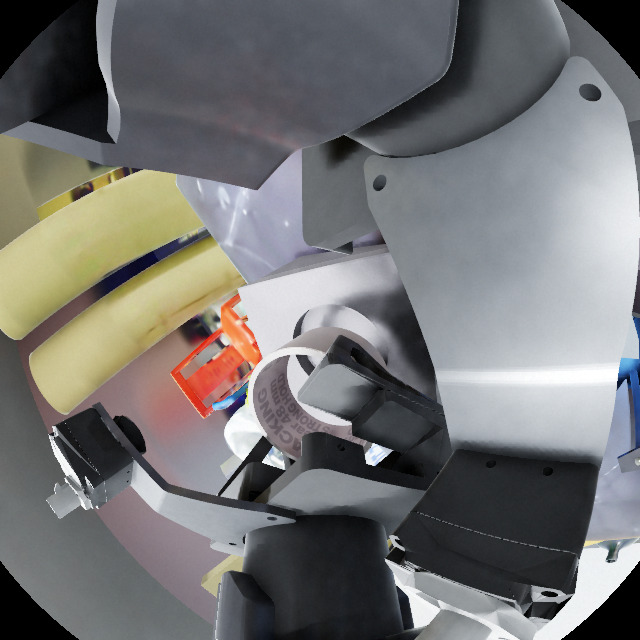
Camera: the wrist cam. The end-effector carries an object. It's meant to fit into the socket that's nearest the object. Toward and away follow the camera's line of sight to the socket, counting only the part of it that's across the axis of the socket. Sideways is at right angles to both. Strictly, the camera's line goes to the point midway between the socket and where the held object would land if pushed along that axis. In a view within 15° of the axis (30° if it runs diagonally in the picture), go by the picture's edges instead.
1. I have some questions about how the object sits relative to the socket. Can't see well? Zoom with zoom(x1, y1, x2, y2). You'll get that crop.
zoom(270, 210, 510, 450)
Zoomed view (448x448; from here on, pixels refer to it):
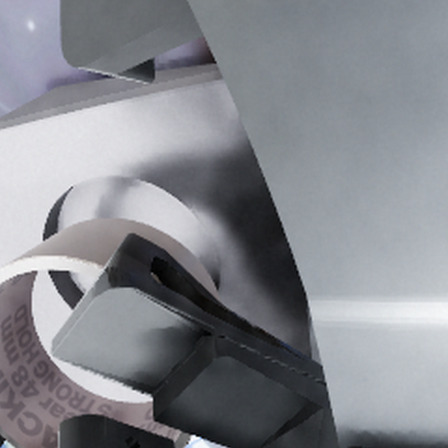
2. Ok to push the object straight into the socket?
No. Tilt the object's tail end 11° away from the camera, pivoting on its leading end. Shift the object 11 mm left. Then guide it straight in.
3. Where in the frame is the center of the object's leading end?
(118, 321)
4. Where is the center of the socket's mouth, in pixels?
(125, 267)
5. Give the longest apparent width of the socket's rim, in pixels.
191 px
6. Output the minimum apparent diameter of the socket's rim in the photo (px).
152 px
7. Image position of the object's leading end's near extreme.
(180, 242)
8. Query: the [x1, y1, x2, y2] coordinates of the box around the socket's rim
[42, 176, 219, 345]
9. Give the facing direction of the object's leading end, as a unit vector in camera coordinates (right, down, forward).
[0.36, -0.21, 0.91]
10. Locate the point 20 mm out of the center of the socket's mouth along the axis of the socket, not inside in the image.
(106, 290)
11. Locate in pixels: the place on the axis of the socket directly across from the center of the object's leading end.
(95, 304)
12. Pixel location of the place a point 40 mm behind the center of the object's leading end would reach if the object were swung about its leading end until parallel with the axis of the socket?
(70, 385)
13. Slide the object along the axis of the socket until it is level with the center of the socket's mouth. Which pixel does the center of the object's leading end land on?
(146, 282)
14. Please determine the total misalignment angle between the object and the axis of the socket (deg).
12°
